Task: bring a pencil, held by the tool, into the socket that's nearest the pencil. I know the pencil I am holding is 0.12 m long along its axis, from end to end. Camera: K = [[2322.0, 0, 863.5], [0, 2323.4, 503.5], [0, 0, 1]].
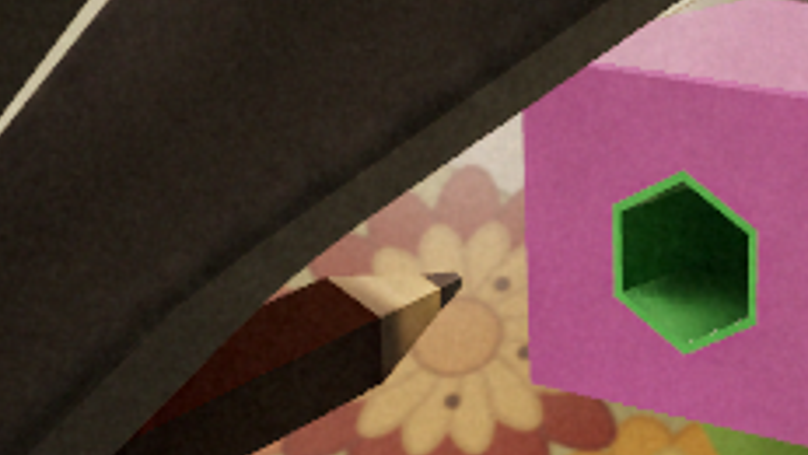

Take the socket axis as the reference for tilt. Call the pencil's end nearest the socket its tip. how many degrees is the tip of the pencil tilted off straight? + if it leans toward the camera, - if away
-9.8°
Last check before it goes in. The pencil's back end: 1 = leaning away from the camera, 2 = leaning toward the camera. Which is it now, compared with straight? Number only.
2
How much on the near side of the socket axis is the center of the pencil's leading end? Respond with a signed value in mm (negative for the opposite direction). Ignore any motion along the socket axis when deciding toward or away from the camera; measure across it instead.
-1
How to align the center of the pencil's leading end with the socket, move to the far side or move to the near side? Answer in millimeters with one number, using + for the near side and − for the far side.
1
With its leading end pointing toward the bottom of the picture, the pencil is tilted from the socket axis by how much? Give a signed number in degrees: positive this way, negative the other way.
-4.0
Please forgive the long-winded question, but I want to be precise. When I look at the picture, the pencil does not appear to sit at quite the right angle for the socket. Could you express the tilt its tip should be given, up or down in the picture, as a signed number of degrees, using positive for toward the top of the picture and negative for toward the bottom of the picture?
-4.0°
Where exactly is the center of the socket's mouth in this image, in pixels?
(683, 264)
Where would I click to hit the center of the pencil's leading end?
(459, 279)
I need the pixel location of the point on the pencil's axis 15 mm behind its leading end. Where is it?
(324, 345)
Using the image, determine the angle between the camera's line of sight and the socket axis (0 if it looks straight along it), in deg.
37.7
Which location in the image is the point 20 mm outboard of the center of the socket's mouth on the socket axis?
(497, 336)
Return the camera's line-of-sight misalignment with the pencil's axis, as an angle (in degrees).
33.2
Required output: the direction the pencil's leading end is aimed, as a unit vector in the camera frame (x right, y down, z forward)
[0.34, -0.33, 0.88]
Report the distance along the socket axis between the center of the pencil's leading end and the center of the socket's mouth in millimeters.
21 mm
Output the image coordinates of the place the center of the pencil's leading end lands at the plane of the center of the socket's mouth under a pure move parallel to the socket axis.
(657, 209)
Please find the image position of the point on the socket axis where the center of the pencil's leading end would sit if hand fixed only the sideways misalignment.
(489, 339)
